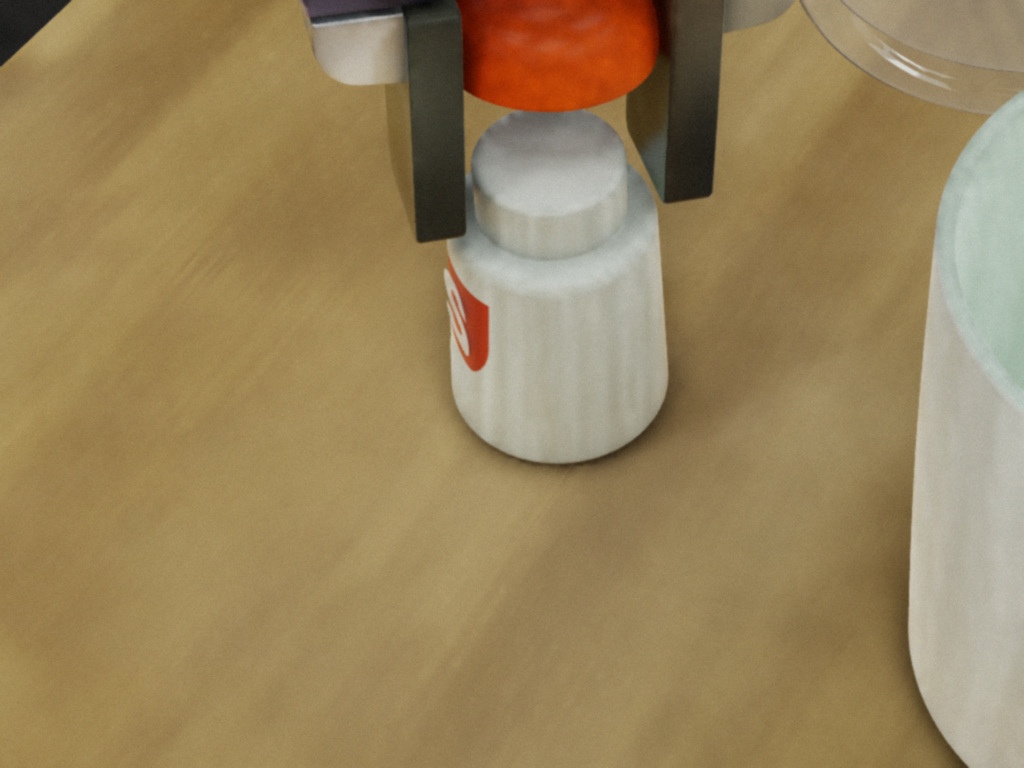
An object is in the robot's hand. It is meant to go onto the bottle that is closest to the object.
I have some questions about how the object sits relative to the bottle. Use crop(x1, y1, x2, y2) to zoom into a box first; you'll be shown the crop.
crop(350, 0, 660, 310)
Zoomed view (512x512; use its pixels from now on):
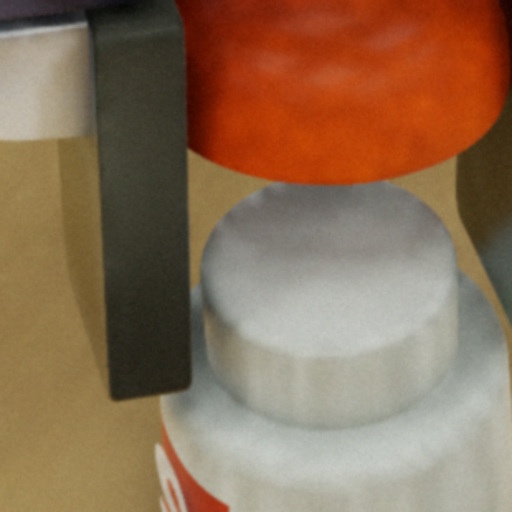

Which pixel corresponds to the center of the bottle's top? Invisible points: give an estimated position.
[327, 257]

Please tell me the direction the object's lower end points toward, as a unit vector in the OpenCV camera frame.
[0.01, 0.74, 0.67]

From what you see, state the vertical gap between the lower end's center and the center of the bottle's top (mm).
15.0 mm

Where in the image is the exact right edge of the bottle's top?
[458, 251]

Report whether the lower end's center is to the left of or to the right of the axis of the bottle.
right

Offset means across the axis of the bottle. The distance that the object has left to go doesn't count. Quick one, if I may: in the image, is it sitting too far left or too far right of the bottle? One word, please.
right

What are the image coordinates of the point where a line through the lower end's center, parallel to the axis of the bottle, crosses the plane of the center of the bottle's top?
[335, 217]

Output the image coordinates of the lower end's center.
[328, 87]

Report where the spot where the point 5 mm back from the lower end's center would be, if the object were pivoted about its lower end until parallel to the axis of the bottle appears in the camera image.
[326, 41]

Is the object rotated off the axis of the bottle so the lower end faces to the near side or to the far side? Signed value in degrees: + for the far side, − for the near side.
-9

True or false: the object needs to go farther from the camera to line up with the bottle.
False

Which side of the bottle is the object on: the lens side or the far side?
the far side
